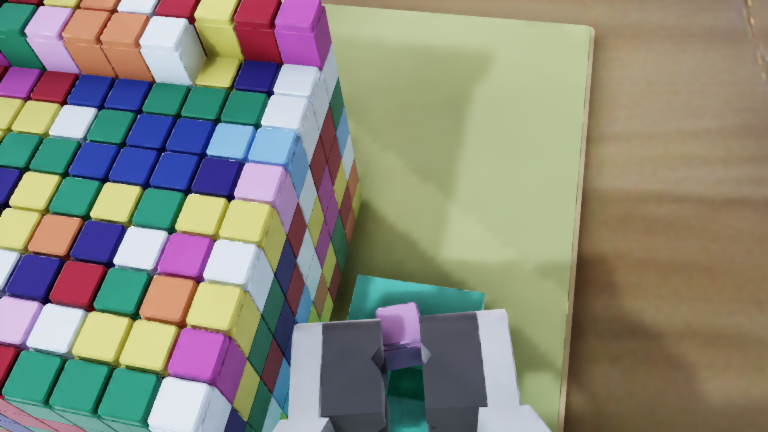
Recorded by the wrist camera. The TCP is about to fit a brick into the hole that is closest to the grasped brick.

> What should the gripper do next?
Roll the brick 21° clockwise, as seen from its back end. Move the brick 3.0 mm nearer to the camera. Then push it straight in.
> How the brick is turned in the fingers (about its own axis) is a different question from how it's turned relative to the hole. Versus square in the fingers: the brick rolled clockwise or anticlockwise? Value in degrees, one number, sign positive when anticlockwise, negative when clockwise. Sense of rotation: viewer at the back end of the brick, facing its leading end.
7
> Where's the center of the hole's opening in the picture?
(406, 376)
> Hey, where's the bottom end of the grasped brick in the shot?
(403, 348)
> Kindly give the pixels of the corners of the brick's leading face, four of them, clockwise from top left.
(379, 333), (419, 326), (427, 364), (386, 371)
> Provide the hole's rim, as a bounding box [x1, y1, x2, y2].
[381, 352, 432, 401]
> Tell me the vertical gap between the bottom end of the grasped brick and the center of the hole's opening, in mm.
7.0
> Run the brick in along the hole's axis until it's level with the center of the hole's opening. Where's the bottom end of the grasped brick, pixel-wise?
(405, 361)
